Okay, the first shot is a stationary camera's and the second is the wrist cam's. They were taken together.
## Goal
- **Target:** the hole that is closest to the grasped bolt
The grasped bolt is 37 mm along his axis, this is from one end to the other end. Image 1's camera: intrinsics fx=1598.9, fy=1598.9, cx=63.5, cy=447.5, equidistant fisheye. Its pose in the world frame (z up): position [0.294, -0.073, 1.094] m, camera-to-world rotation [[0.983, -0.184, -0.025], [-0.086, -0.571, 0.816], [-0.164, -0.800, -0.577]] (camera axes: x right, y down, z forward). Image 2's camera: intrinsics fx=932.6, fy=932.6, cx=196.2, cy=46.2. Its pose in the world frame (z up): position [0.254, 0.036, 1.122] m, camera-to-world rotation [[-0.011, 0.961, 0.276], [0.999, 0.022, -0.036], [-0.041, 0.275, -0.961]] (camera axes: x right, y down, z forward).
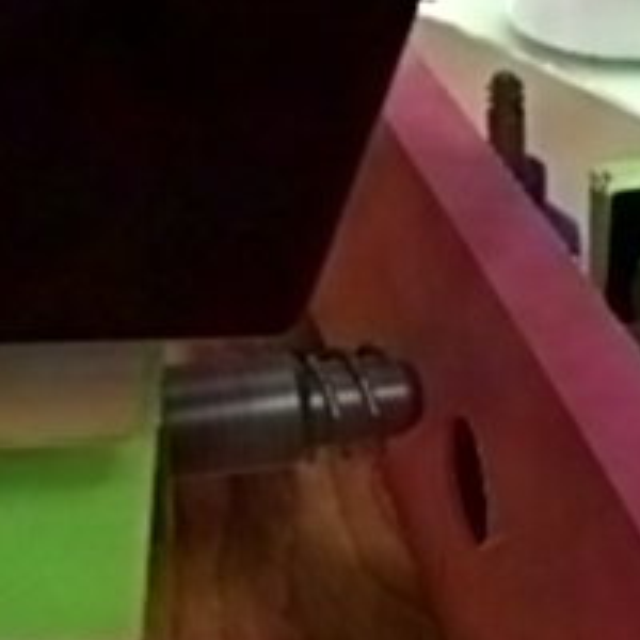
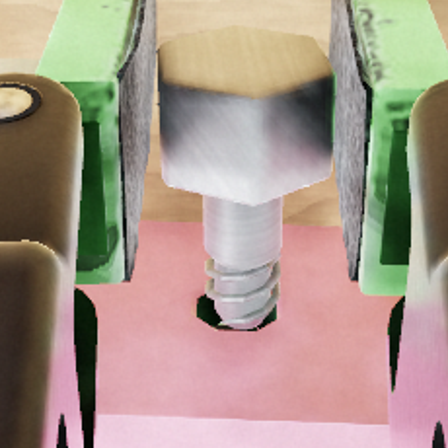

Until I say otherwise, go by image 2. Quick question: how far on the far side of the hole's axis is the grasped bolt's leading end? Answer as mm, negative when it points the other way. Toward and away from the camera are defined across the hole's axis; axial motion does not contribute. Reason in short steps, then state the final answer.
Image 2: leading end at (242, 318), hole at (236, 303)
Image 1: leading end at (416, 392), hole at (464, 480)
Let g be the gap along the axis, d the offset away from image 2's camera, and s the offset to the right in image 2
s ≈ 0.8 mm
In image 2 it looks -1.8 mm out along the axis: 0.84 g + 0.55 d = -1.8
In image 1 it looks -8.1 mm across the axis (down is positive): 0.77 d - 0.64 s = -8.1
Solving: g = 4.3 mm, d = -9.9 mm
So: -9.9
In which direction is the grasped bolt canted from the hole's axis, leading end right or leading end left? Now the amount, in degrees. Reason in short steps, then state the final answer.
Leading end at (242, 318)
30 mm back along its center line: (243, 109)
If it were straight, that would be at (248, 103)
The difference has a component of 5.2 px left
At about 8.36 px/mm, that's 5.2 / 8.36 = 0.6 mm
Its tail end leans asin(0.6 / 30) = 1° that way, so its leading end points right
So: Right, 1°
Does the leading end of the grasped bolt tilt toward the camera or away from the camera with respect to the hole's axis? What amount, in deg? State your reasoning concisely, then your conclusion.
If it were straight, the grasped bolt would be seen about 56° from end-on
It's seen about 53° from end-on
Its tail end leans 56 - 53 = 3° toward the camera, so its leading end points away from the camera
So: Away, 3°
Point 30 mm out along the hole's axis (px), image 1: (136, 534)
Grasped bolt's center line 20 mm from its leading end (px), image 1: (189, 420)
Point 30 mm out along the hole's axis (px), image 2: (241, 106)
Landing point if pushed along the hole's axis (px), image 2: (241, 346)
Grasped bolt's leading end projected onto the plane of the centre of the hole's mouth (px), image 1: (464, 385)
